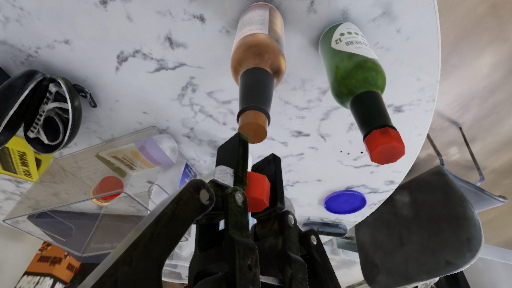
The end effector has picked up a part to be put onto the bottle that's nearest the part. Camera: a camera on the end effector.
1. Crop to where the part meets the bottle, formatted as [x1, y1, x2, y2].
[170, 90, 310, 230]
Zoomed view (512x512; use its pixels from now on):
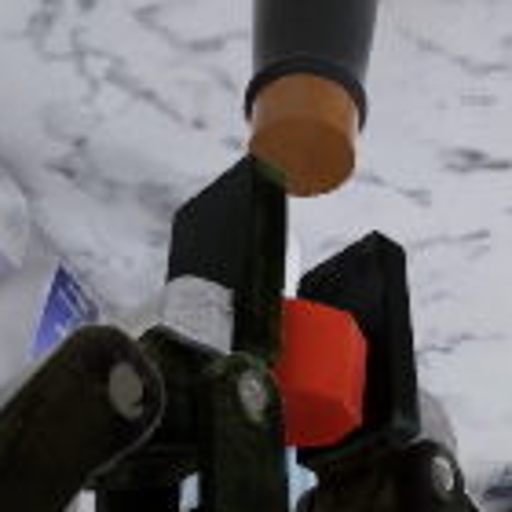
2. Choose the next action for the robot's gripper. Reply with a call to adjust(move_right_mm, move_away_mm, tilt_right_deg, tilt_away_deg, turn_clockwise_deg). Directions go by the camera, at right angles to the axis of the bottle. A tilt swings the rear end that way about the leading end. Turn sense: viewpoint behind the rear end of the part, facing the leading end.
adjust(-0.4, -4.3, -1, -8, 0)
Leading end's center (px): (289, 336)
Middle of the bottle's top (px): (301, 158)
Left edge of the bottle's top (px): (245, 154)
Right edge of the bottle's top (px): (356, 163)
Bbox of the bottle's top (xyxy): [246, 116, 355, 197]
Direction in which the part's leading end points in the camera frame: [0.04, -0.80, 0.60]
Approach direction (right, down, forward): [0.05, -0.71, 0.70]
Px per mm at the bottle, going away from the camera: 4.0
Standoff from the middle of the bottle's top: 36.7 mm
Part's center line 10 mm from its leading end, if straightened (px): (284, 389)
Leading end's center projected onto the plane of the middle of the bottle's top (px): (301, 175)
